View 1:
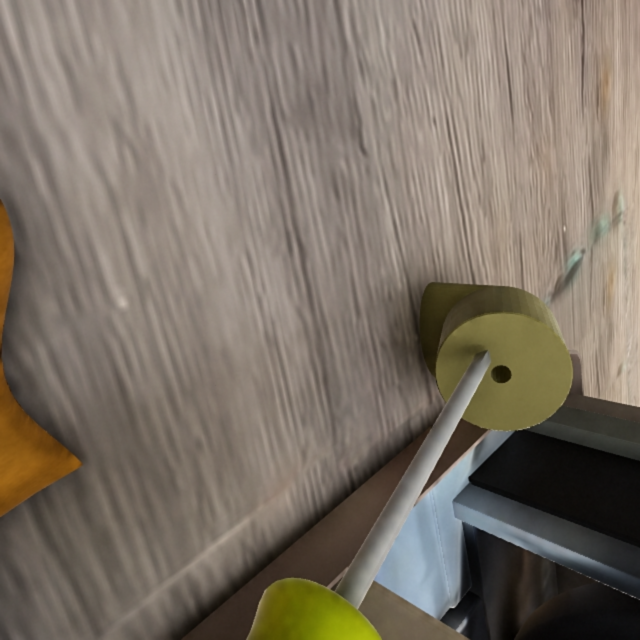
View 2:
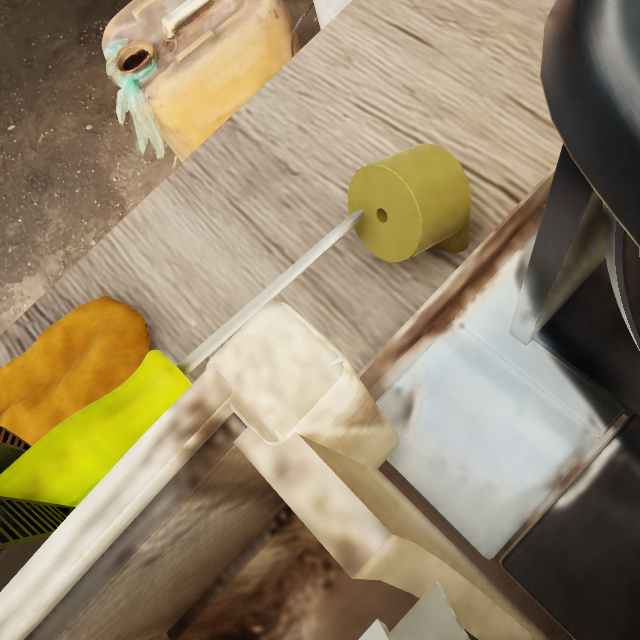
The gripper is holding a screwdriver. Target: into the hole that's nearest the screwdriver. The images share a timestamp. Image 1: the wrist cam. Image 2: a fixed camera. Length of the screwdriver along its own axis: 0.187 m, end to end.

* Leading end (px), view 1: x=487, y=351
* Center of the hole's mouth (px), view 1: x=501, y=374
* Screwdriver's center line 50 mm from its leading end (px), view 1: x=431, y=451
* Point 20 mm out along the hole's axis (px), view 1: x=503, y=403
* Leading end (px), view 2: x=363, y=210
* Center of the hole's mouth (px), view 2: x=381, y=215
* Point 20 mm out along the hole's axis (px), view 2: x=345, y=232
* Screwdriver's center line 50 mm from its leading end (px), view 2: x=276, y=287
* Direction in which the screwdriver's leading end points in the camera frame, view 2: [0.70, -0.65, 0.31]
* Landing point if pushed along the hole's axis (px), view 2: x=365, y=209
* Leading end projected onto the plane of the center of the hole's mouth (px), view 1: x=487, y=350
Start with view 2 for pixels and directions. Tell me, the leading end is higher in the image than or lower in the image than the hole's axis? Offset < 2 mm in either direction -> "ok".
Higher
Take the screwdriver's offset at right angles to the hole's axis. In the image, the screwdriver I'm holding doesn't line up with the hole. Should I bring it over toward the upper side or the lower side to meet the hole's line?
lower
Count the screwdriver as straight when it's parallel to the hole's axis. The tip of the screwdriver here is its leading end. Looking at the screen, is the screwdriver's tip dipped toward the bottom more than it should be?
No
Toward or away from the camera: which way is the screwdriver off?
Away from the camera
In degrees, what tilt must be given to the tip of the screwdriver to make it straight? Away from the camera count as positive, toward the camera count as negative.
+9°
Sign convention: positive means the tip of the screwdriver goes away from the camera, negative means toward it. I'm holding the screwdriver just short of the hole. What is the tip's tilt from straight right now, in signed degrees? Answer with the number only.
-9
